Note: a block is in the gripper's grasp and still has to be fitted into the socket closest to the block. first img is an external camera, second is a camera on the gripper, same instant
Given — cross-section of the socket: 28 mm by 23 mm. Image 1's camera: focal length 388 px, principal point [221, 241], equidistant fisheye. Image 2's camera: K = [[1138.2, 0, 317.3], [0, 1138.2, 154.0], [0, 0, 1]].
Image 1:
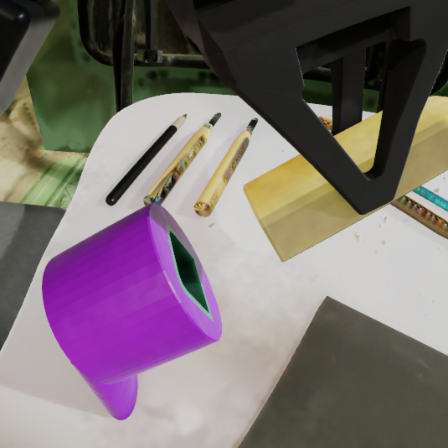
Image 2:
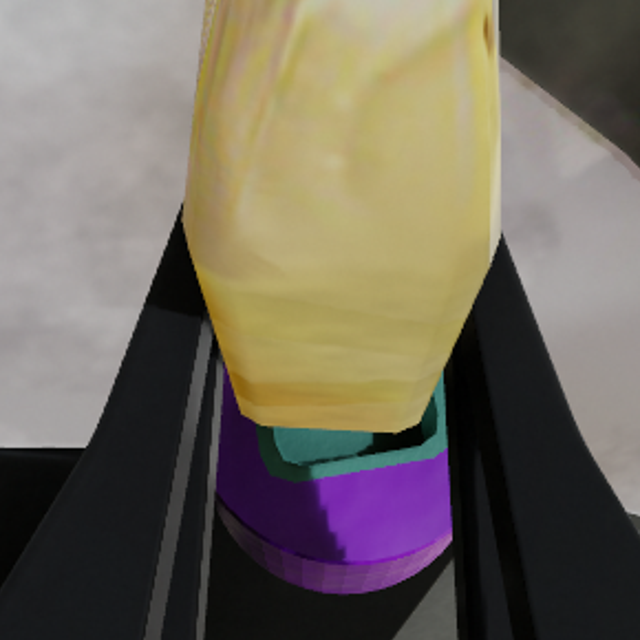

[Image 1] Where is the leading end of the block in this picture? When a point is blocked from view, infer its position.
[259, 221]

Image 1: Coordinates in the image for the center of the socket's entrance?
[188, 270]

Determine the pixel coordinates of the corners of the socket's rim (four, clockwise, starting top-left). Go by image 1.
[167, 226], [193, 258], [209, 313], [181, 284]

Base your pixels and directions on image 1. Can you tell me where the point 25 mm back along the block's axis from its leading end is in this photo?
[319, 188]

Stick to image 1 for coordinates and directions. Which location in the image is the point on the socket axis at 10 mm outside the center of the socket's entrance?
[212, 258]

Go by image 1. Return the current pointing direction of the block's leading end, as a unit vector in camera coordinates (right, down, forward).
[-0.87, 0.47, 0.15]

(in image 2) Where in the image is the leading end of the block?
[333, 353]

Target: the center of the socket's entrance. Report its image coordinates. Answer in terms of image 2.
[349, 389]

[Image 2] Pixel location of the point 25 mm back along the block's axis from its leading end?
[335, 306]

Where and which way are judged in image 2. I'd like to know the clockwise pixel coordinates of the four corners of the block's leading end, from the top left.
[246, 276], [427, 285], [425, 435], [234, 425]

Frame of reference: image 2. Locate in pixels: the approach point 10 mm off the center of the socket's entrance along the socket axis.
[351, 373]

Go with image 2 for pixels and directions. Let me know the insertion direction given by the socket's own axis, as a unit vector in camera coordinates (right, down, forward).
[-0.01, 0.45, 0.90]

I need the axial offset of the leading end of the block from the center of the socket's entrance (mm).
31.9

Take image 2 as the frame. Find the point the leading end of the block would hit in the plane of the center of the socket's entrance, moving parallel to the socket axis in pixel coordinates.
[329, 407]

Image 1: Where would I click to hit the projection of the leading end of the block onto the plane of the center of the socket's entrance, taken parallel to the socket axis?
[183, 258]

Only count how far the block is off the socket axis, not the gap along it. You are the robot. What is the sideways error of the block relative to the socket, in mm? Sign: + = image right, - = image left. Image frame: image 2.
-3.4 mm

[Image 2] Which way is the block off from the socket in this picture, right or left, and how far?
Left, 3.4 mm

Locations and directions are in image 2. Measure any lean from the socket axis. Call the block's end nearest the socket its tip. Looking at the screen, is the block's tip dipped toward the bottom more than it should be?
No

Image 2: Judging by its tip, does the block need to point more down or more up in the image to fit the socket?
down

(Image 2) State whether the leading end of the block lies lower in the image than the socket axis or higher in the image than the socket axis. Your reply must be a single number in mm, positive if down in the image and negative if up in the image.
+3.2

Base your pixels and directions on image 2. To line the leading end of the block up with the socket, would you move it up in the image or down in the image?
up

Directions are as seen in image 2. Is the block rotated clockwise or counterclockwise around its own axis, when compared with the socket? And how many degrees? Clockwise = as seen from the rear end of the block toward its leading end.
13.0 degrees clockwise

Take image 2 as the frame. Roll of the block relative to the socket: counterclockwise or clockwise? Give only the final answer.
clockwise

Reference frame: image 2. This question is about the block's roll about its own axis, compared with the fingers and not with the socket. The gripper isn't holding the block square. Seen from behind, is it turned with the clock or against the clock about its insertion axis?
It's turned with the clock.

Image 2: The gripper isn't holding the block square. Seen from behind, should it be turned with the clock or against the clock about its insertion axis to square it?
It should be turned against the clock.
